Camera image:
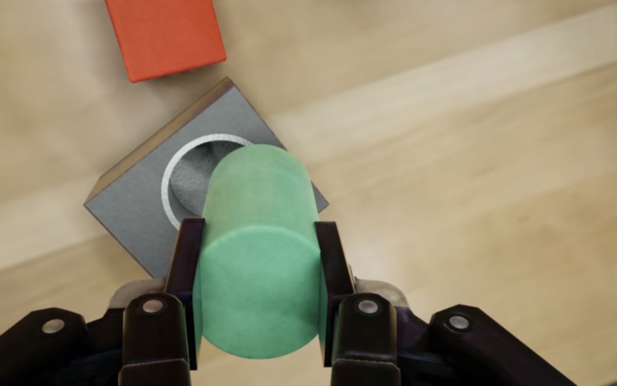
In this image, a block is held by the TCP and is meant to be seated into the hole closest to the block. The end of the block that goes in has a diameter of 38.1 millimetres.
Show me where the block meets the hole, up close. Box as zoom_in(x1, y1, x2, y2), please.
zoom_in(110, 90, 400, 380)
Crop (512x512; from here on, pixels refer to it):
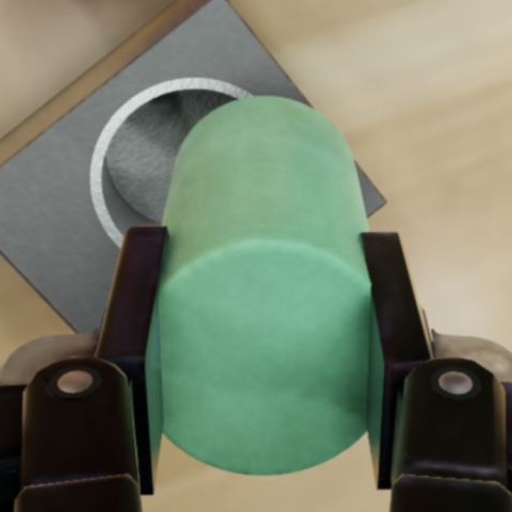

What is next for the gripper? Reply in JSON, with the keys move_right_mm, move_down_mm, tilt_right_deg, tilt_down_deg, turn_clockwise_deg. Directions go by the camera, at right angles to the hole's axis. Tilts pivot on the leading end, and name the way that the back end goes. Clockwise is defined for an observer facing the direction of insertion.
{"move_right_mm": -14.1, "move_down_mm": 0.5, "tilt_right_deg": 7, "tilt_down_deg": -6, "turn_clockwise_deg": 0}

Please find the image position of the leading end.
(265, 182)

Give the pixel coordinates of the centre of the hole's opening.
(195, 179)

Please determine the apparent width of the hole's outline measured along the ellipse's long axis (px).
186

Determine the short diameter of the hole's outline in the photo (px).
177

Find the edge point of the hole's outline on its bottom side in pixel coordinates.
(198, 267)

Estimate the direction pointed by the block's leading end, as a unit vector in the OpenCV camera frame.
[-0.07, -0.35, 0.93]

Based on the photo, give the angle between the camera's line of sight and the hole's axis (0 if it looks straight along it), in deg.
14

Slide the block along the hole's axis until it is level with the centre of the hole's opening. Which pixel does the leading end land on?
(262, 174)

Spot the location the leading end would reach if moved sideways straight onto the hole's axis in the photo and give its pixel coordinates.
(197, 188)
